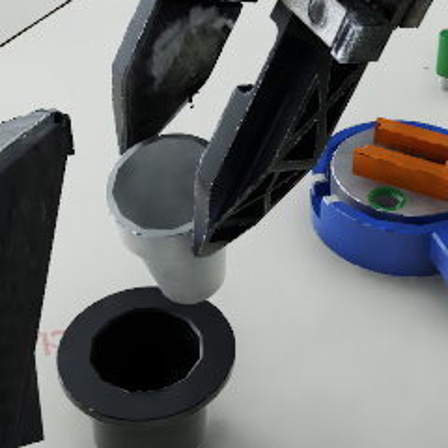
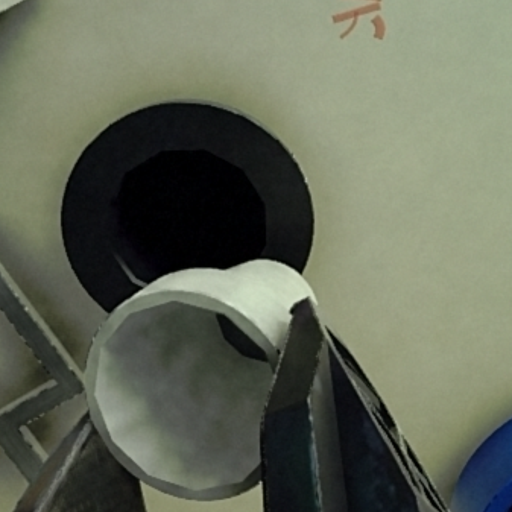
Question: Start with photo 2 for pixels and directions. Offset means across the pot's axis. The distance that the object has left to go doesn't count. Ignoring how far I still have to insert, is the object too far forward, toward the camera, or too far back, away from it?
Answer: It's too far back.
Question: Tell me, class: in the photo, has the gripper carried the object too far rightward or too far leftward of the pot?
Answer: It has carried it too far rightward.
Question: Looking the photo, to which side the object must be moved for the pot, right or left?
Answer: Left
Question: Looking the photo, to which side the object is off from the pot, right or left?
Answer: Right
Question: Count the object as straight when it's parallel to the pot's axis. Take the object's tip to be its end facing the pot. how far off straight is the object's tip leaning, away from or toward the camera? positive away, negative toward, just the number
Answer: +6°
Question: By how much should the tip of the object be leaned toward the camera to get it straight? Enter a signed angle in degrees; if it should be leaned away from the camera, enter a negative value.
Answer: 6°
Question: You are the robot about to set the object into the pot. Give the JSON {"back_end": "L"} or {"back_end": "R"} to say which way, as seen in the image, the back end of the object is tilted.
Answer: {"back_end": "L"}
